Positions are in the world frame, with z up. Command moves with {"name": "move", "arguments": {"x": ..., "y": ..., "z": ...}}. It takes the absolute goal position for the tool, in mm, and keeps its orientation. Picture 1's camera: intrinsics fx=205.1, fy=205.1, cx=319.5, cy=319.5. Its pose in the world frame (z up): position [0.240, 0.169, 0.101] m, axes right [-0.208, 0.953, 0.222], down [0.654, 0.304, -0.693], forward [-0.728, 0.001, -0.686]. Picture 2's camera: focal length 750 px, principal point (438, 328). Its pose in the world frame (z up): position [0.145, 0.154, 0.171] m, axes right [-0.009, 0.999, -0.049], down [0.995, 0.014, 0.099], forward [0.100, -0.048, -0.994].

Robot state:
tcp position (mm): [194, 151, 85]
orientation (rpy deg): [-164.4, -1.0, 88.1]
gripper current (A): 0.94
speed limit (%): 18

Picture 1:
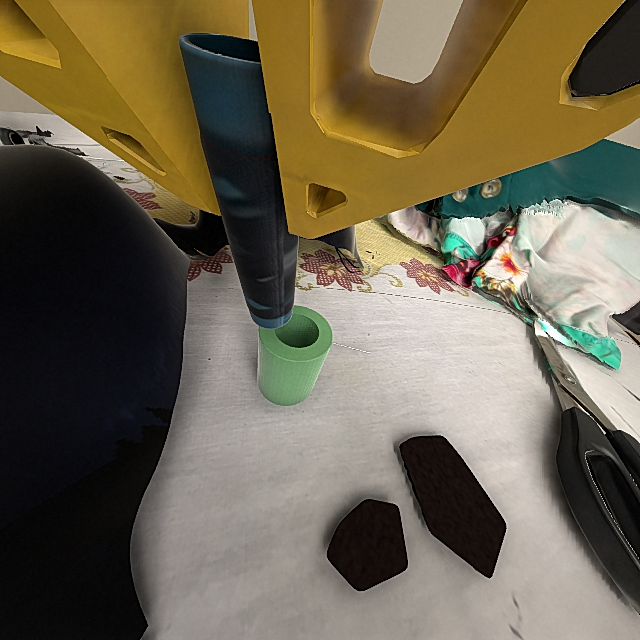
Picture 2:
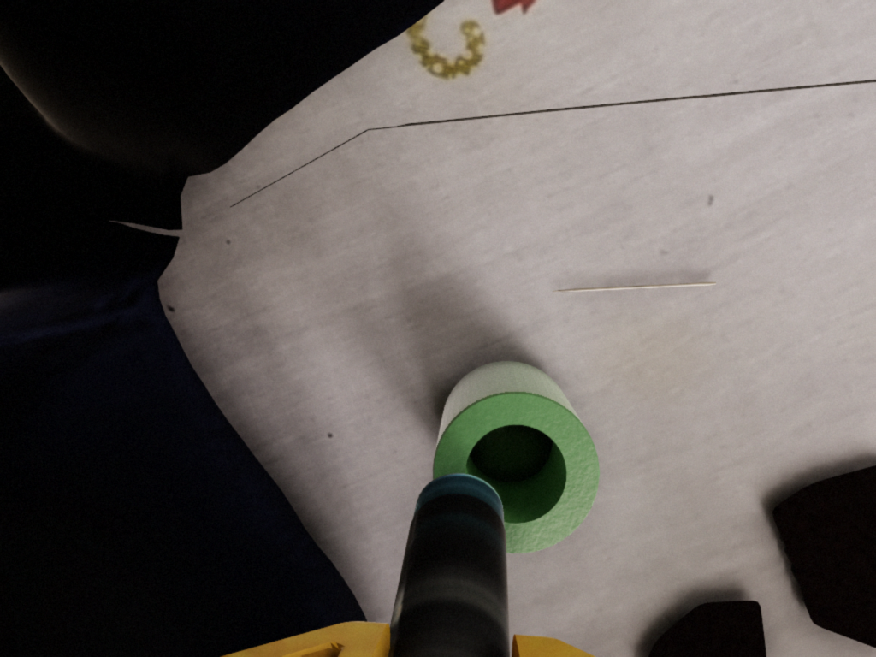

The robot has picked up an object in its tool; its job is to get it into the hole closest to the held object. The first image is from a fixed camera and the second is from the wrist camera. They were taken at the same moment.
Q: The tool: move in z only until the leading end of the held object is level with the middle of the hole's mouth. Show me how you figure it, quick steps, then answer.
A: Now at [194, 151, 85]
Move by [0, 0, -9]
x: 194 + 0 = 194
y: 151 + 0 = 151
z: 85 - 9 = 76
So: {"name": "move", "arguments": {"x": 194, "y": 151, "z": 76}}
